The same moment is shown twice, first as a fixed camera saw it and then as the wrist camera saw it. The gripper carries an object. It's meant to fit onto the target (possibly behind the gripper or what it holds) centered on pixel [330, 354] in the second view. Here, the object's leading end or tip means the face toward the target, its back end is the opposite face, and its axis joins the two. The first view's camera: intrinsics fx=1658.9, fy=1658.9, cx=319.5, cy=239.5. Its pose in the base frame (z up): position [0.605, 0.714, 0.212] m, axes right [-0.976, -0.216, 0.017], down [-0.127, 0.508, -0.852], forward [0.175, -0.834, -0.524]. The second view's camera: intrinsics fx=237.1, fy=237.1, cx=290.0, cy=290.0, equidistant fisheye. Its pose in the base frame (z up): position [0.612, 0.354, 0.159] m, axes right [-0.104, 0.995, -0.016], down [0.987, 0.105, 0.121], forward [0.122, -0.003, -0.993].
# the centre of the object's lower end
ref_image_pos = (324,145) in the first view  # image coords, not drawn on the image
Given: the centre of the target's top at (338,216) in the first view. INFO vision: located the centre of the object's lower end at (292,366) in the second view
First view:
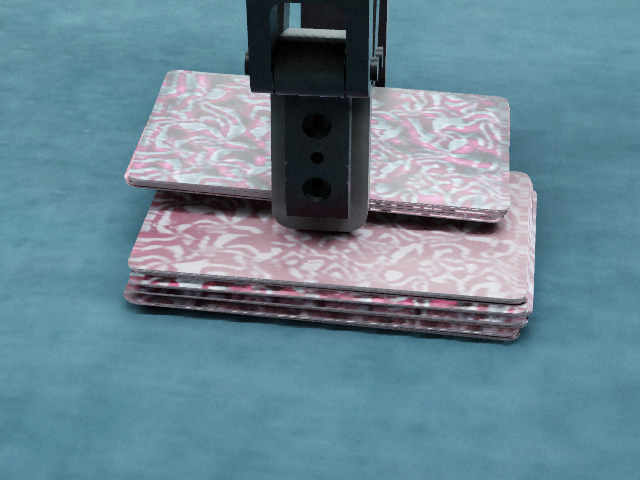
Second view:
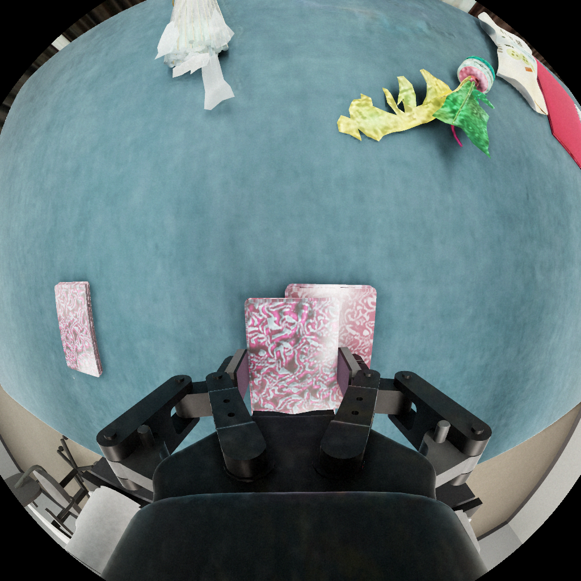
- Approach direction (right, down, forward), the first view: [-0.02, 0.85, 0.52]
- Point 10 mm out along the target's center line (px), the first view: (339,179)
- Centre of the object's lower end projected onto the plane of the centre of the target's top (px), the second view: (292,363)
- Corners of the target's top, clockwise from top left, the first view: (174,143), (532,170), (528,301), (122,268)
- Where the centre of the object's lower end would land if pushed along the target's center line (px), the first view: (324,163)
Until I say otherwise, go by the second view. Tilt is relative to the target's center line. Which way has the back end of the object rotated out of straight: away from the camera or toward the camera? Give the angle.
Toward the camera, 2°
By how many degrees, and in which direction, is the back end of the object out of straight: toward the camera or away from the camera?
2°, toward the camera
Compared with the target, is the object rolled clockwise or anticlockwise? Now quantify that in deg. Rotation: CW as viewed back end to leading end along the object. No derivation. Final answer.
Anticlockwise, 1°
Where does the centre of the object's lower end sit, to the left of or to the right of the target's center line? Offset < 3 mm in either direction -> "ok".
Left
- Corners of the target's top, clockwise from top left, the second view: (286,286), (377,288), (364,407), (286,409)
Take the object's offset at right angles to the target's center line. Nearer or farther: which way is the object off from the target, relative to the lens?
Farther
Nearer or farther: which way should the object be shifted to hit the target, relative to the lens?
Nearer
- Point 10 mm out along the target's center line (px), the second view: (332,360)
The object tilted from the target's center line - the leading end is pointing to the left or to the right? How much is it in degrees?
Left, 1°
